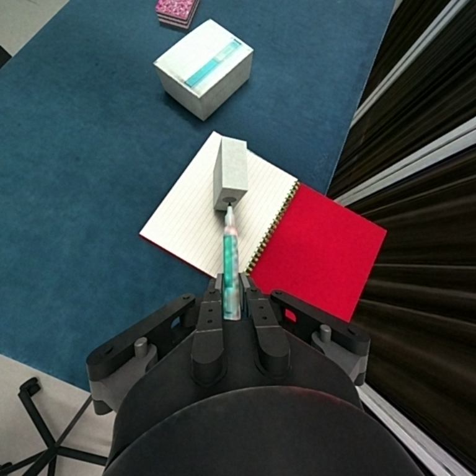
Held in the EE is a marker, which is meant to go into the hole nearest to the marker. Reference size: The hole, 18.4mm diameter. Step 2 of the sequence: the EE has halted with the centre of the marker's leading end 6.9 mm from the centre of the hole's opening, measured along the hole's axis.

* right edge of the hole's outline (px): [236, 199]
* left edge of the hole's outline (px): [222, 200]
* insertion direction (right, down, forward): [-0.03, -0.99, 0.16]
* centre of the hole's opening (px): [229, 199]
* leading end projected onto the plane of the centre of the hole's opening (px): [229, 197]
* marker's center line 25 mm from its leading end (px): [230, 222]
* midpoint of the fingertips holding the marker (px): [231, 284]
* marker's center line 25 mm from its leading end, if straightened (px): [230, 222]

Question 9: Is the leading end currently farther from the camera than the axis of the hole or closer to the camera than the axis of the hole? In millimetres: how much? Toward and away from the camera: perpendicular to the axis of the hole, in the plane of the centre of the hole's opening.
Hard to tell from this view: somewhere between 18 mm closer and 4 mm closer. A closer look or another angle would help.
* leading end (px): [229, 202]
